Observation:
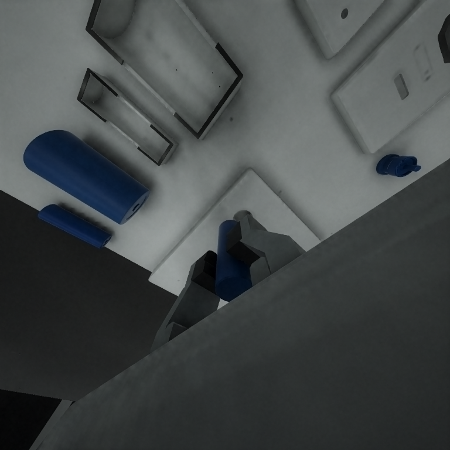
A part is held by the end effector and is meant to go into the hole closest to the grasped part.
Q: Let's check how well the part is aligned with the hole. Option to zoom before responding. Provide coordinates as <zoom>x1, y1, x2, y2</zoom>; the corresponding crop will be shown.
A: <zoom>150, 190, 290, 330</zoom>
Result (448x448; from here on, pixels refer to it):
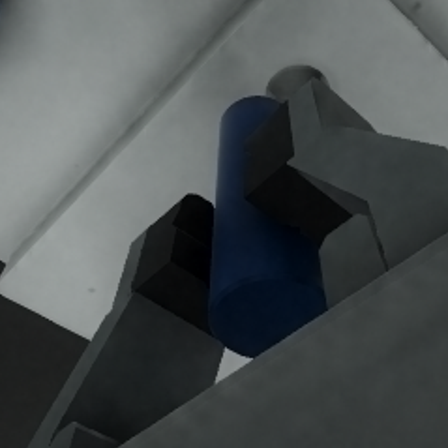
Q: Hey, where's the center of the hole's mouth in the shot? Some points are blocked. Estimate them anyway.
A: [297, 95]
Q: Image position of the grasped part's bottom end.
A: [256, 128]
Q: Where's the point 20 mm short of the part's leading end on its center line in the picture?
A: [260, 182]
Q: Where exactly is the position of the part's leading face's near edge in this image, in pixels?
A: [250, 95]
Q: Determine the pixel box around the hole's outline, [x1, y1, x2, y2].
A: [265, 65, 330, 123]
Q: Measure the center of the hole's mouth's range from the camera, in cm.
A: 12.5 cm
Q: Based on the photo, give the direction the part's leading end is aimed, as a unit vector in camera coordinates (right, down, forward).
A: [-0.01, -0.47, 0.88]
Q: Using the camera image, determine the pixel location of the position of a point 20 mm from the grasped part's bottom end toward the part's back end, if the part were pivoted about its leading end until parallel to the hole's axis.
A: [260, 183]
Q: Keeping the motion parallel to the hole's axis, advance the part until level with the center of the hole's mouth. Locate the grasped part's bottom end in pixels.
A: [253, 86]
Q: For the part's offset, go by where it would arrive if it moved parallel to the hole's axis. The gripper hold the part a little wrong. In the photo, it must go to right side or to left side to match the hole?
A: Right side
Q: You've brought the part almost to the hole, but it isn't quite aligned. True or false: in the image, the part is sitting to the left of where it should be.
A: True
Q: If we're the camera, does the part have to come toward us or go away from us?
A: away from us
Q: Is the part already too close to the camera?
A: Yes
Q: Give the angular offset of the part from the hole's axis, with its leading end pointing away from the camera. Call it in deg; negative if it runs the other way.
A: 0
